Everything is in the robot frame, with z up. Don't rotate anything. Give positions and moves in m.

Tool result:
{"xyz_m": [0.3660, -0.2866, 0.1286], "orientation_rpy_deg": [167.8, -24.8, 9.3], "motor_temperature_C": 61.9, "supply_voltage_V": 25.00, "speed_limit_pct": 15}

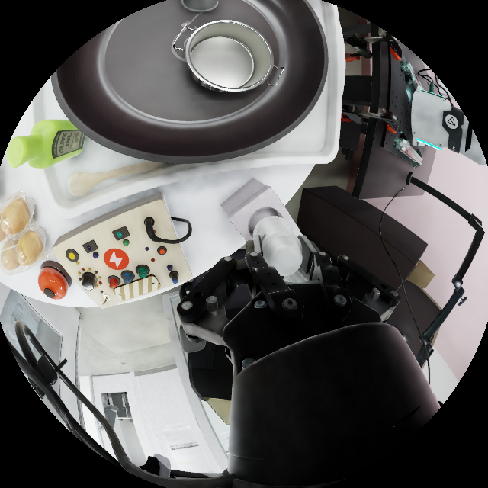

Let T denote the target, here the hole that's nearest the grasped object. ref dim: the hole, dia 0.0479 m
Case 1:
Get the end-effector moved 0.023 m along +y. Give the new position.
[0.3660, -0.2636, 0.1286]
